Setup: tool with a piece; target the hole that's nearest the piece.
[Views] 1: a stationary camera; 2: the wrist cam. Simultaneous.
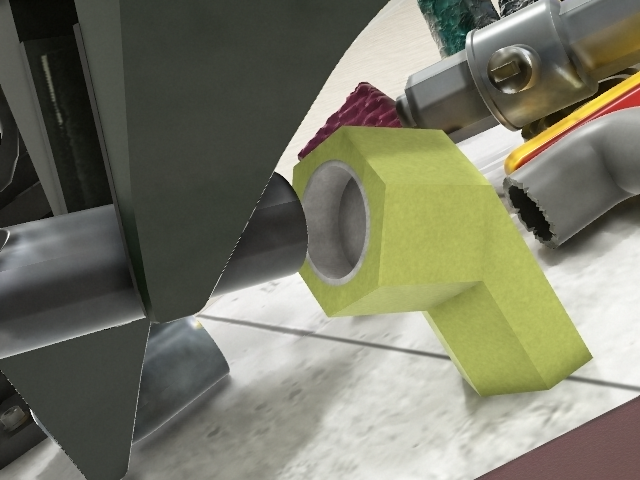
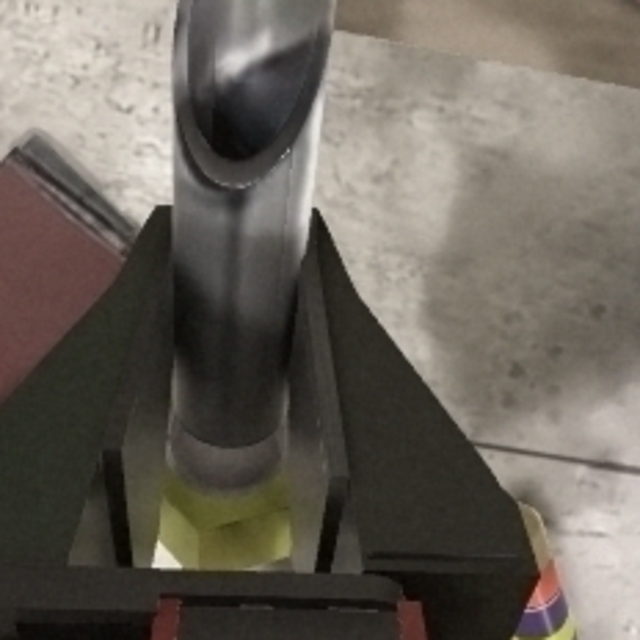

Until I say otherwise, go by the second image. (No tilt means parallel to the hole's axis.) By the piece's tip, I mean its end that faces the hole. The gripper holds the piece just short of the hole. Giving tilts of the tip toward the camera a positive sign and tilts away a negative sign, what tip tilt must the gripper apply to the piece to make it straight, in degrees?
-11°
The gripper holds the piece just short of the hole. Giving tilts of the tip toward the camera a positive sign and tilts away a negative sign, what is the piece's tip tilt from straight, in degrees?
+11°
